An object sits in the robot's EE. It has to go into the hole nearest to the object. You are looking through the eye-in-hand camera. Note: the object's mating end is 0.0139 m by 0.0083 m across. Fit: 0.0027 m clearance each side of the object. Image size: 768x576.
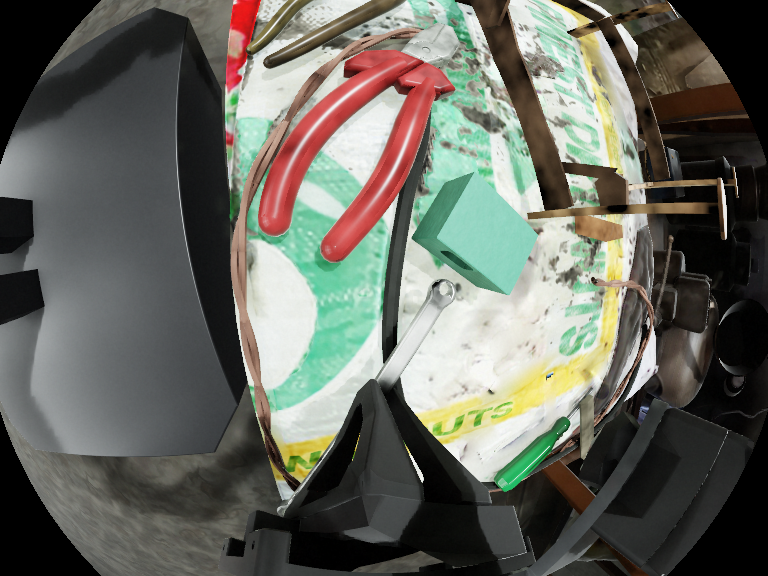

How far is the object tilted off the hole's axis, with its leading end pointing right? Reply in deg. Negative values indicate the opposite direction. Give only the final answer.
+1

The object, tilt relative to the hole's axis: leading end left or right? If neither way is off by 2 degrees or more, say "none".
none

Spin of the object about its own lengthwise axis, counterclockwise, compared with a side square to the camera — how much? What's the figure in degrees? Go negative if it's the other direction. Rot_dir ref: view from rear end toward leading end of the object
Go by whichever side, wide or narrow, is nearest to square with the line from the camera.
-15

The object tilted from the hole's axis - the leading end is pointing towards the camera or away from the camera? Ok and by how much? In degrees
2 degrees towards

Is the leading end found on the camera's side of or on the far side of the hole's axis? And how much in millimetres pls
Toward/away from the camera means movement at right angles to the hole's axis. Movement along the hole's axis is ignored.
Hard to tell from this view: probably between 16.0 mm to the camera's side and 6.0 mm to the camera's side. I'd look again from closer, or from another side.

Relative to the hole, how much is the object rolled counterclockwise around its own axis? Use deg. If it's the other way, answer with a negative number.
+15

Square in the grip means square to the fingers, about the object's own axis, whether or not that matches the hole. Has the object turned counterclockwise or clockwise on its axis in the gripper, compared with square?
Counterclockwise
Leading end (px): [448, 280]
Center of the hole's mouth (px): [456, 260]
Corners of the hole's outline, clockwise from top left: [437, 250], [450, 251], [475, 271], [462, 268]
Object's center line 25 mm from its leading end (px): [423, 322]
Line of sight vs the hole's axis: 77 degrees
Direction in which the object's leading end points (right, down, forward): [0.53, -0.85, -0.02]
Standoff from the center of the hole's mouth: 12.9 mm
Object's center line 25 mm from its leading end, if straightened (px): [423, 323]
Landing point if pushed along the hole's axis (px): [461, 259]
